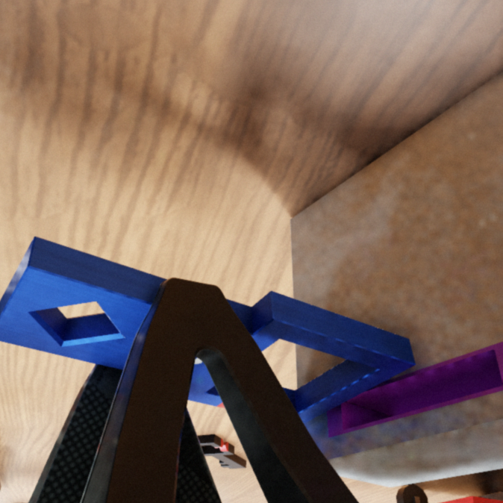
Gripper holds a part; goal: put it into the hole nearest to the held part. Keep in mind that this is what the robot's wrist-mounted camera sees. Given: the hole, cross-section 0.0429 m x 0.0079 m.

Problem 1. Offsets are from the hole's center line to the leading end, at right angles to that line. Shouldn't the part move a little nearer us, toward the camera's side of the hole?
Yes

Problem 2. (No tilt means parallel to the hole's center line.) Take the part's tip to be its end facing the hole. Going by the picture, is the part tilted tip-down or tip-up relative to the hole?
tip-up

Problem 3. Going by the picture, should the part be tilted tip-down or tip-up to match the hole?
tip-down

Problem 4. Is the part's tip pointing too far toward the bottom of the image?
No

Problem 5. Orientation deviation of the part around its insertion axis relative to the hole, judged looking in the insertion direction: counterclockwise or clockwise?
counterclockwise

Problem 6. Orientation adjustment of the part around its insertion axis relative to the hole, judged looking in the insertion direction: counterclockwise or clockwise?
clockwise

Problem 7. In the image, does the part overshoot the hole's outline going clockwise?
No.

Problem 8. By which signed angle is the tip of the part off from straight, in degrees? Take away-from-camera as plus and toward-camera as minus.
-4°

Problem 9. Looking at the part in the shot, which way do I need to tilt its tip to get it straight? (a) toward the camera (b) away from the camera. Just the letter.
b

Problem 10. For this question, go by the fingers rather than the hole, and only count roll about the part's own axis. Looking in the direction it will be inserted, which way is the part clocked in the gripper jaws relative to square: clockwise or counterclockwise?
Counterclockwise

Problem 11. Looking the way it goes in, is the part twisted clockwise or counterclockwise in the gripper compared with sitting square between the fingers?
It's twisted counterclockwise in the gripper.
